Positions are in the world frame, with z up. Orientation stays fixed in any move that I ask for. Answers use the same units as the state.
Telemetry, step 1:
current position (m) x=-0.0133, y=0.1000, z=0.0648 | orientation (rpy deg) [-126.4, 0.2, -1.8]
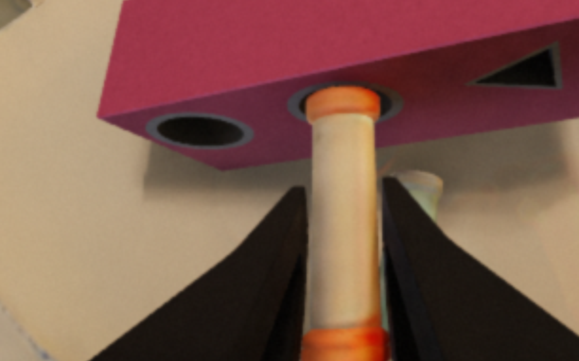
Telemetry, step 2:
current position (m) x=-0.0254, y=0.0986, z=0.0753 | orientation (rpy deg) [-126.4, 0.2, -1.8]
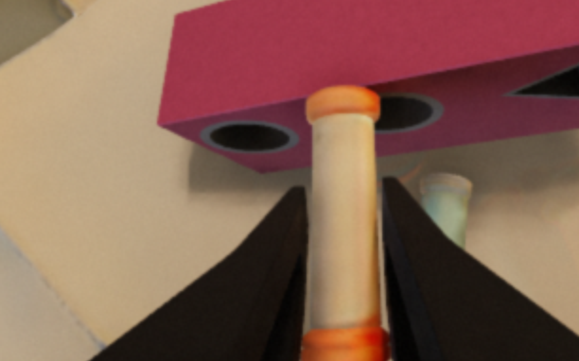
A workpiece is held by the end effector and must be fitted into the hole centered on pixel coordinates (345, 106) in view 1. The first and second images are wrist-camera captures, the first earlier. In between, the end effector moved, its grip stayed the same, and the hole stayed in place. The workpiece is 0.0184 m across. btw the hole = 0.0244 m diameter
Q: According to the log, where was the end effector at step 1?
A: x=-0.0133, y=0.1000, z=0.0648

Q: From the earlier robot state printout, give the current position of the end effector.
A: x=-0.0254, y=0.0986, z=0.0753

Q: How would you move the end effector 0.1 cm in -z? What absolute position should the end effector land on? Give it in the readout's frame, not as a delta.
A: x=-0.0254, y=0.0986, z=0.0743

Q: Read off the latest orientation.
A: [-126.4, 0.2, -1.8]
